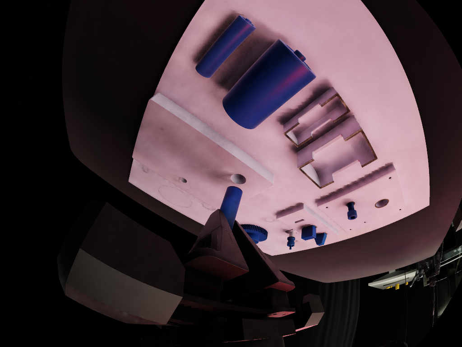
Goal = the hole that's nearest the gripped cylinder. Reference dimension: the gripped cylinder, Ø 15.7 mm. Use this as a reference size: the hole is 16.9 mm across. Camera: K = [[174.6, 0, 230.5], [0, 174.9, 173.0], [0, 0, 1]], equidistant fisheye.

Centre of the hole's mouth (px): [238, 179]
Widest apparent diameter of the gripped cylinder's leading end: 16 px
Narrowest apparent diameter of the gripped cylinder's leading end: 8 px
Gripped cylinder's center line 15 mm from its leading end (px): [230, 203]
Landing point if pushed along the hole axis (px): [239, 173]

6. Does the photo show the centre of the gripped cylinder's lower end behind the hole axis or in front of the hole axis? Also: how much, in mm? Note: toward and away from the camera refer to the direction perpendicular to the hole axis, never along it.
10 mm in front

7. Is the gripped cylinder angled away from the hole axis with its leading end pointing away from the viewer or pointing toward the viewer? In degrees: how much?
4 deg toward
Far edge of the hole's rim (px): [237, 183]
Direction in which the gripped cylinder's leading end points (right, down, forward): [0.27, -0.77, 0.58]
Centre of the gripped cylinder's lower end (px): [234, 190]
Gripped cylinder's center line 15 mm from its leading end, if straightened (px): [231, 203]
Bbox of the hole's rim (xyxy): [230, 174, 245, 184]
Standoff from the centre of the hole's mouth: 22 mm
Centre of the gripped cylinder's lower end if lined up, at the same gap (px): [233, 195]
